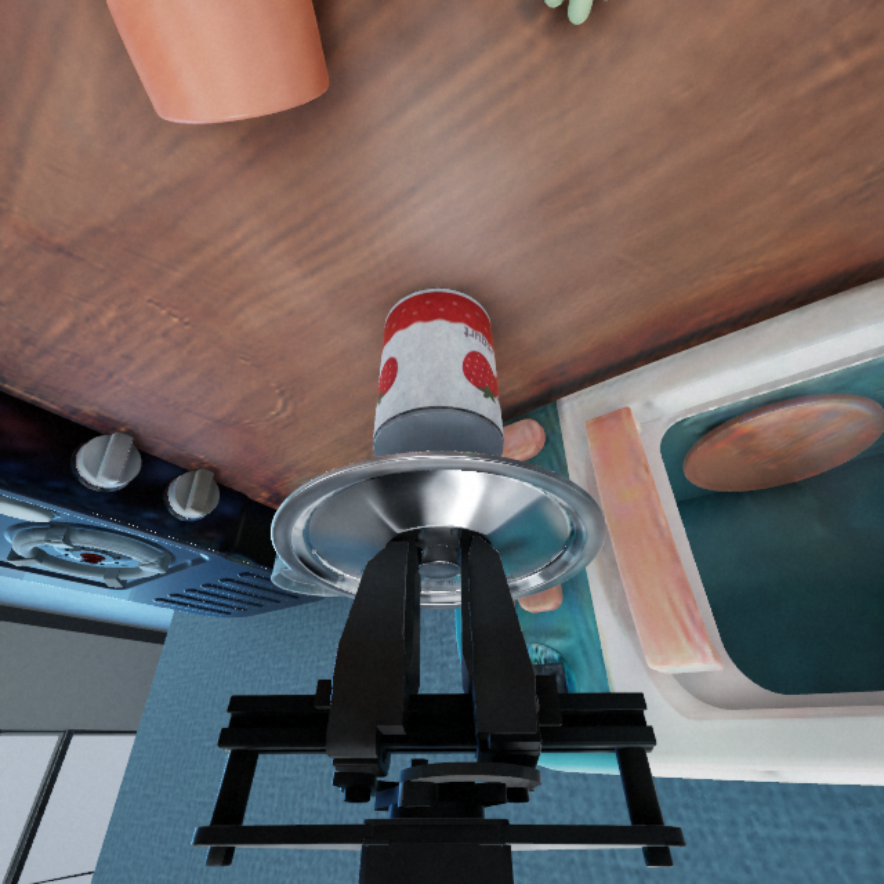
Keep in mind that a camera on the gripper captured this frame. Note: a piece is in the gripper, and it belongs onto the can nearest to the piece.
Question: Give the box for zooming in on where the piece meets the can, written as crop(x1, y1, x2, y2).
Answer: crop(240, 190, 700, 650)
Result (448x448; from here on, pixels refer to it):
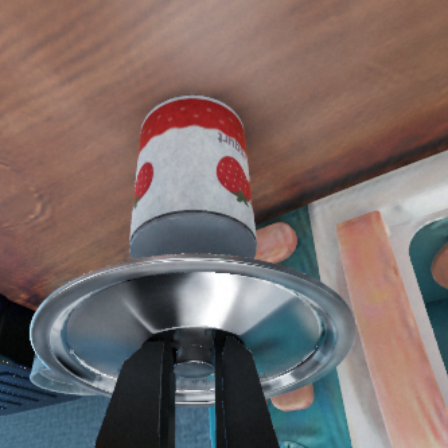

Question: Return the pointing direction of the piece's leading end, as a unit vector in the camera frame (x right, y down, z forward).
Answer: [-0.01, -0.77, 0.63]

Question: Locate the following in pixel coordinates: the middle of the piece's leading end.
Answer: (193, 342)

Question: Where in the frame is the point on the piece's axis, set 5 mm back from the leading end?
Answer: (193, 356)

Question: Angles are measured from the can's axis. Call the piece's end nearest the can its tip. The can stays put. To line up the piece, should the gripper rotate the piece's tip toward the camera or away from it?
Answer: Rotate the tip 6° toward the camera.

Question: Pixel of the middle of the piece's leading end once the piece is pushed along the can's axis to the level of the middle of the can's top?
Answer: (193, 260)

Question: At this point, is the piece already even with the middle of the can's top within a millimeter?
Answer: no

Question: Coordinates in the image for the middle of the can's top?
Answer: (193, 255)

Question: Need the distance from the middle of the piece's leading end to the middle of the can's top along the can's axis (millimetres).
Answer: 30.5 mm

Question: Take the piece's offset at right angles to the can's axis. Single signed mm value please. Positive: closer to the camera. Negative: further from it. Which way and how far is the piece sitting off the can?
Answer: -3.9

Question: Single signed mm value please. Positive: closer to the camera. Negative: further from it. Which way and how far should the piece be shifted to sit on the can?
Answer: 3.9
